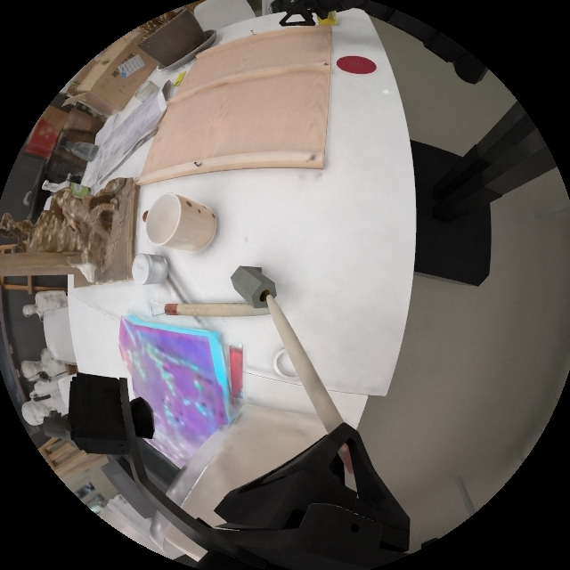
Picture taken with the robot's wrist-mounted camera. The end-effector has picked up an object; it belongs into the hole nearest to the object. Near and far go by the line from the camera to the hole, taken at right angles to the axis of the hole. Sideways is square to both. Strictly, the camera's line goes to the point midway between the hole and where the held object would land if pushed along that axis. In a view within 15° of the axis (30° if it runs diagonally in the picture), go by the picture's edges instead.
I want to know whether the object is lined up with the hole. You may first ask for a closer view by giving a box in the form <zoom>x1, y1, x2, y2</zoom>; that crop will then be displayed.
<zoom>240, 250, 340, 350</zoom>
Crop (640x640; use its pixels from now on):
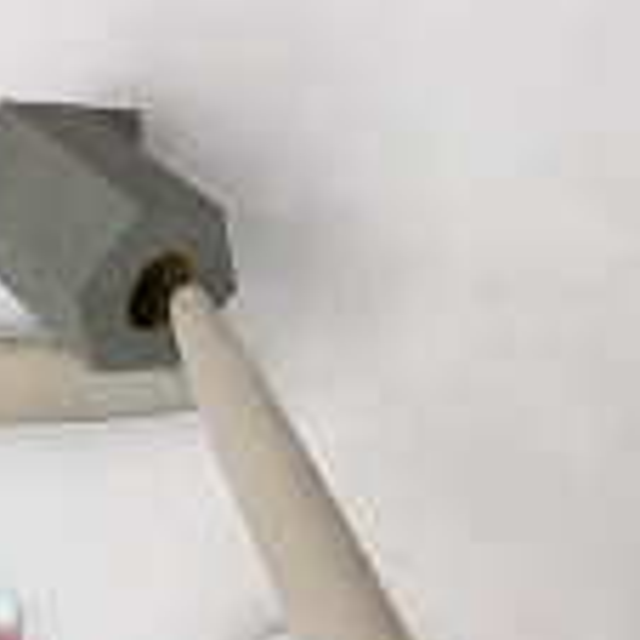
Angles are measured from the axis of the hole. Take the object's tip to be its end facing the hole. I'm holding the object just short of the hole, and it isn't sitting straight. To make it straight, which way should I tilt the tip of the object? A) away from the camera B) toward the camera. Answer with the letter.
B
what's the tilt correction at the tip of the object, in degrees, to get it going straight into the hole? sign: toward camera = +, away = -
+10.4°
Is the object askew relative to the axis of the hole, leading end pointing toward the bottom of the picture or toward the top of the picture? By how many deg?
Up, 15.4 degrees
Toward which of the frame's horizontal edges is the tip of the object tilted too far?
Toward the top edge
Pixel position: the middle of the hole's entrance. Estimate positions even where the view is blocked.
(159, 292)
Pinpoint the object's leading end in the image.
(184, 297)
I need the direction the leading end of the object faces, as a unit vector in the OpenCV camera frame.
[-0.34, -0.52, 0.78]
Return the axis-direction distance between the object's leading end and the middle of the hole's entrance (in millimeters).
6.6 mm
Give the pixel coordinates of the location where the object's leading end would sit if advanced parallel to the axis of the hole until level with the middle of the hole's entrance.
(164, 280)
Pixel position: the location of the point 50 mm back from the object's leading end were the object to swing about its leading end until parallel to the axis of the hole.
(364, 443)
